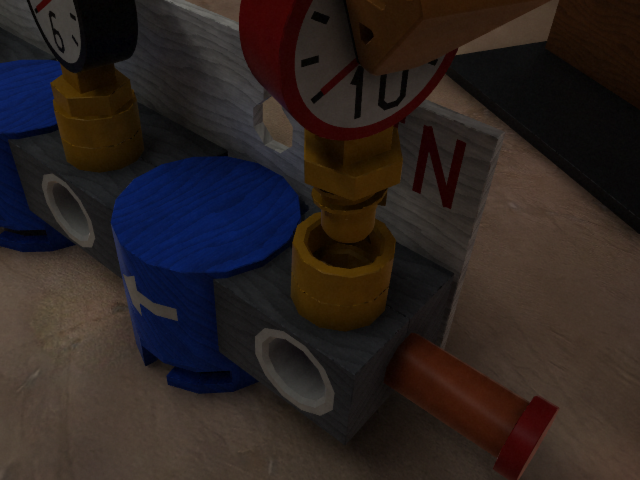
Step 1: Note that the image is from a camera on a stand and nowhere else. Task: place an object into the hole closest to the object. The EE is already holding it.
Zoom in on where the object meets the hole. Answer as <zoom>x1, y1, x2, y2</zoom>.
<zoom>210, 10, 480, 280</zoom>
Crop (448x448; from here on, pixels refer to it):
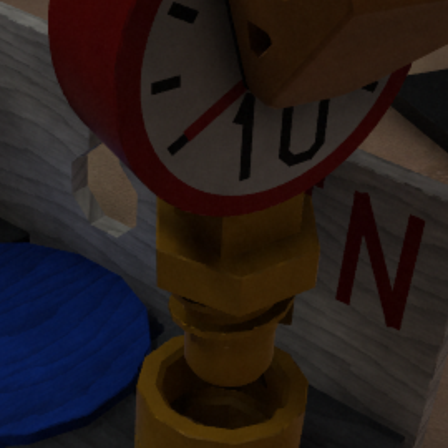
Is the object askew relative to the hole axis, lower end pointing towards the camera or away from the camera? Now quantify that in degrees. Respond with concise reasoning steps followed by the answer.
If it were straight, the object would be seen about 50° from end-on
It's seen about 47° from end-on
Its top leans 50 - 47 = 3° towards the camera, so its lower end points away from the camera
=> Away, 3°
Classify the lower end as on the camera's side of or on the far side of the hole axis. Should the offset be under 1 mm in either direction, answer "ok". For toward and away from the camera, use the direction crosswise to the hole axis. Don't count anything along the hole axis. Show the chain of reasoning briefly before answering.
Lower end at (227, 360), hole at (223, 382)
Gap along the axis ≈ 4.7 mm
Pushed straight in, it lands at (225, 381)
Its miss has a component of 1.5 px away from the camera
Scale that way ≈ 3.79 px/mm
Offset = 1.5 / 3.79 = 0.4 mm
=> ok
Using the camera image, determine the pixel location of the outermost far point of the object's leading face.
(230, 331)
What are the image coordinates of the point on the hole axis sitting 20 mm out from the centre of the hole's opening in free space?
(233, 288)
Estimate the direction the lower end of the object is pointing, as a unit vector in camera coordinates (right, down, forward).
[-0.01, 0.71, 0.70]
